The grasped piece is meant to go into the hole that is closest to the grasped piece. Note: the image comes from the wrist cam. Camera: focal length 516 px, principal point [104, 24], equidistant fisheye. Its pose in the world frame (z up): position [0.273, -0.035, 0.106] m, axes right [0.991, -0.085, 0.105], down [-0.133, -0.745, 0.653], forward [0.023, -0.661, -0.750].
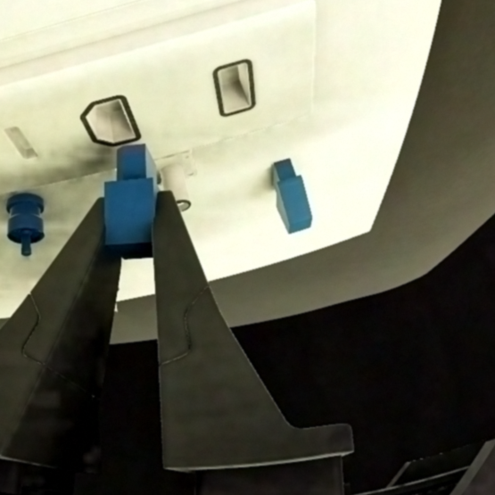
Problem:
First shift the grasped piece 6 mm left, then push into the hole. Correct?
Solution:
Not yet. Swing the grasped piece's rear end 8° right and 12° to the near side, pivoting on its leading end. Then make that move, and guide it straight in.
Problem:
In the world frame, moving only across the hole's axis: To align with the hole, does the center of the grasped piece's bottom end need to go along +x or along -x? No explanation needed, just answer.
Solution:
-x
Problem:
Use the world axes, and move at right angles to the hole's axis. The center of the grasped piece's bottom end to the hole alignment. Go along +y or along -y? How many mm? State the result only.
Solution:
0 mm
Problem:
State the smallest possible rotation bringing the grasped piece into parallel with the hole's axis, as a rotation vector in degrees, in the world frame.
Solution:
[-12, 7, 0]
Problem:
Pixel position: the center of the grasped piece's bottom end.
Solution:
[136, 156]
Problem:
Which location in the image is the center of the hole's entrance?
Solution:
[110, 123]
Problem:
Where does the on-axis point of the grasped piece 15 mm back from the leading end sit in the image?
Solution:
[137, 208]
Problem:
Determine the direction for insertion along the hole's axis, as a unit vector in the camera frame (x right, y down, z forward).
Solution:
[-0.11, -0.65, 0.75]
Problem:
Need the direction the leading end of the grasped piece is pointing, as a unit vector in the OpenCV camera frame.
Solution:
[0.00, -0.80, 0.60]
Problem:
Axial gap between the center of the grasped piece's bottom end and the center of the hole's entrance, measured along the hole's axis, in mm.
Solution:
12 mm
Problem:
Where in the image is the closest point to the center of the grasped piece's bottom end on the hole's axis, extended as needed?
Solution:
[115, 159]
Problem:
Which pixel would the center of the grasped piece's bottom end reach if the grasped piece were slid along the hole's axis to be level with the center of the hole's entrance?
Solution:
[130, 121]
